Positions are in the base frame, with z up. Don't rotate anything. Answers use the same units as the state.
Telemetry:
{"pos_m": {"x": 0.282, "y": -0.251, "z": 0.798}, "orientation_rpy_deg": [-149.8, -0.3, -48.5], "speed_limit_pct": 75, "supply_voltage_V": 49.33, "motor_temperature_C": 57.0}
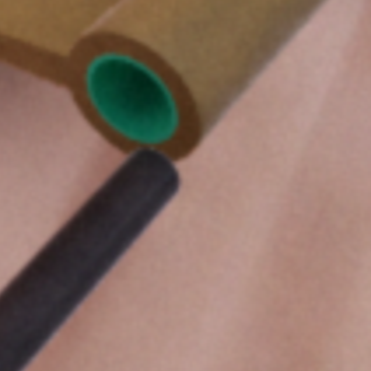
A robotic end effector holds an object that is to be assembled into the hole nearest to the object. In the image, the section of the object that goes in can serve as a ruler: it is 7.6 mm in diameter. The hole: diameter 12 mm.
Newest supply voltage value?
49.33 V
